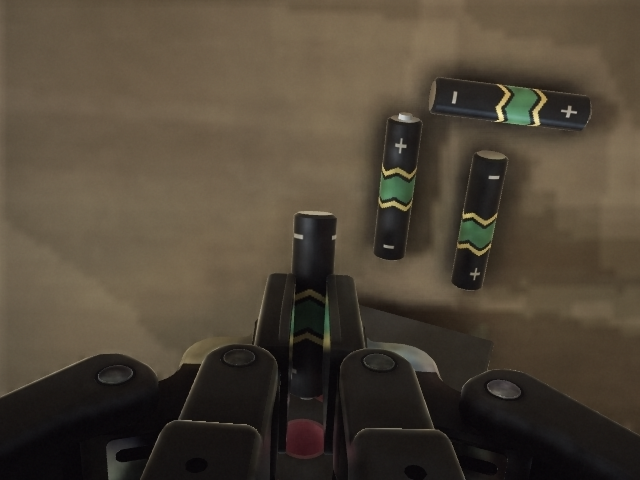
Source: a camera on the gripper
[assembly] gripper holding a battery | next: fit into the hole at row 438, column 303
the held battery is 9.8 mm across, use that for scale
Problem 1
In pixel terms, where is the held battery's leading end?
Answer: (306, 396)

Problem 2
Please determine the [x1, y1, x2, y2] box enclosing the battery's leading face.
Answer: [288, 389, 324, 404]

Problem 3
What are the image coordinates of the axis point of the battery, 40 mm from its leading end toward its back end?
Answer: (314, 228)

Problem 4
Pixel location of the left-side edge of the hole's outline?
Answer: (280, 436)

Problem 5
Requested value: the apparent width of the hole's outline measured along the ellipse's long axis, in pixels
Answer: 46 px

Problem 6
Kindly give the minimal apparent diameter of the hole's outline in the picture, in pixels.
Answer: 34 px

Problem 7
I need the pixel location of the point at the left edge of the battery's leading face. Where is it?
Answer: (288, 395)

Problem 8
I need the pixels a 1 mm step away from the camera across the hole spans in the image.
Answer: 3.2

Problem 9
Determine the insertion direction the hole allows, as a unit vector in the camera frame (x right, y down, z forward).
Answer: [-0.07, 0.90, 0.44]

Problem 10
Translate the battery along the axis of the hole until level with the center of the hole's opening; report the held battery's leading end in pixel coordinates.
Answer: (304, 416)

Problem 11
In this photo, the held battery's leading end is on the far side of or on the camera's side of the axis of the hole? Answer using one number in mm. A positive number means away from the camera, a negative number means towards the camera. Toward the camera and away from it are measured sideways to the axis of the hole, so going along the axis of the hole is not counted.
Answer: 7.2

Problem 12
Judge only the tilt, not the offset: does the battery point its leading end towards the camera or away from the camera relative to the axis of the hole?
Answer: towards

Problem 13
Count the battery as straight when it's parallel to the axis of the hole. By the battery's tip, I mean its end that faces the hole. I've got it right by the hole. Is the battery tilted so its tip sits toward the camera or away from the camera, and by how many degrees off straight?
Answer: Tip toward the camera, 17.4°

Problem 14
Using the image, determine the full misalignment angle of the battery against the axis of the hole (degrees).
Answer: 17.5°
